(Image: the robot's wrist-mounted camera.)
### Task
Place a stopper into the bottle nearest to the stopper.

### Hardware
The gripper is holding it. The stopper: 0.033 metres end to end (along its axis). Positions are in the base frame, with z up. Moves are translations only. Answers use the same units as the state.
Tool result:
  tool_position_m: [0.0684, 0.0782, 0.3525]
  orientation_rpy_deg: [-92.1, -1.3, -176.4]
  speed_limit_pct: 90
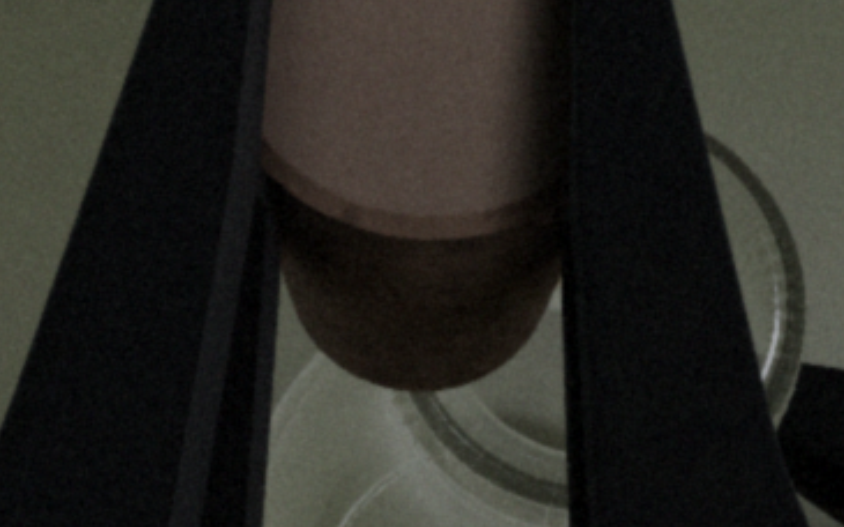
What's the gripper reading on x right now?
0.0684 m
